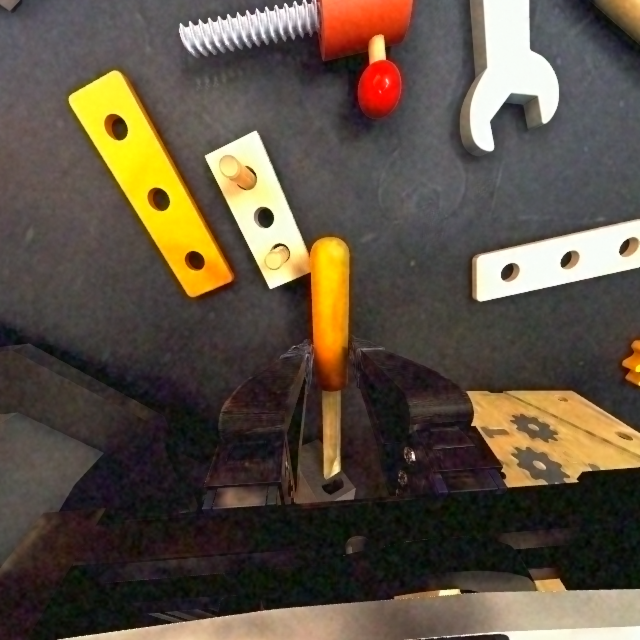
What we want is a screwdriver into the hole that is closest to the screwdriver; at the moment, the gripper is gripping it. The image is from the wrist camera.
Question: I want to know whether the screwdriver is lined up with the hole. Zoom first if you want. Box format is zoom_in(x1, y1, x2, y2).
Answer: zoom_in(280, 420, 380, 520)
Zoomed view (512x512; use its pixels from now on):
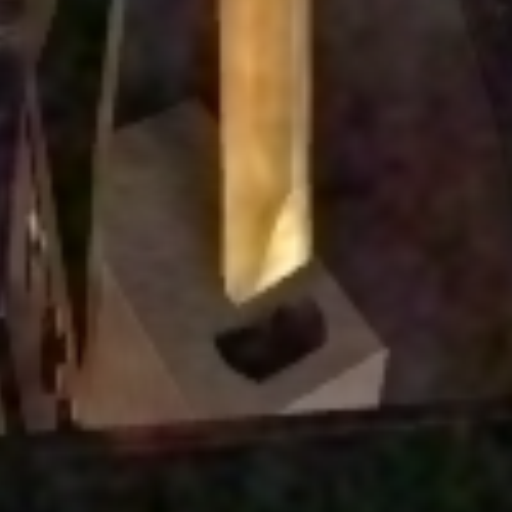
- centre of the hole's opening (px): (269, 328)
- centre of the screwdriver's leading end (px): (267, 276)
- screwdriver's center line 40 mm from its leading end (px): (264, 48)
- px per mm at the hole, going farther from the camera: 7.1
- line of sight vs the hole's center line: 38°
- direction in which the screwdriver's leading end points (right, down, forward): [0.02, 0.94, 0.35]
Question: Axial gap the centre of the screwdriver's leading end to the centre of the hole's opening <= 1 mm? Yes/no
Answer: yes
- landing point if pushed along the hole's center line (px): (266, 281)
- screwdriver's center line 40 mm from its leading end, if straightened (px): (296, 47)
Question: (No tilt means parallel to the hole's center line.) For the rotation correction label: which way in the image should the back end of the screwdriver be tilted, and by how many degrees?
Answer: Right, 6°
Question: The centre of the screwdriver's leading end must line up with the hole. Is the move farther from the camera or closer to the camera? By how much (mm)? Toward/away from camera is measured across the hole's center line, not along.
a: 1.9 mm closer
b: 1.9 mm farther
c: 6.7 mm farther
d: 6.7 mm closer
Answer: d
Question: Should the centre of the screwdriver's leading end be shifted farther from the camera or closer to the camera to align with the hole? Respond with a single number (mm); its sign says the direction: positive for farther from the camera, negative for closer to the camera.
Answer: -6.7
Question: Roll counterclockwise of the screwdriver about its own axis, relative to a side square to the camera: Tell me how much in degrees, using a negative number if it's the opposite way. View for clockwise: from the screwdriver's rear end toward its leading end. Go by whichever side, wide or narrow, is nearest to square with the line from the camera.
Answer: 35
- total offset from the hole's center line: 6.8 mm
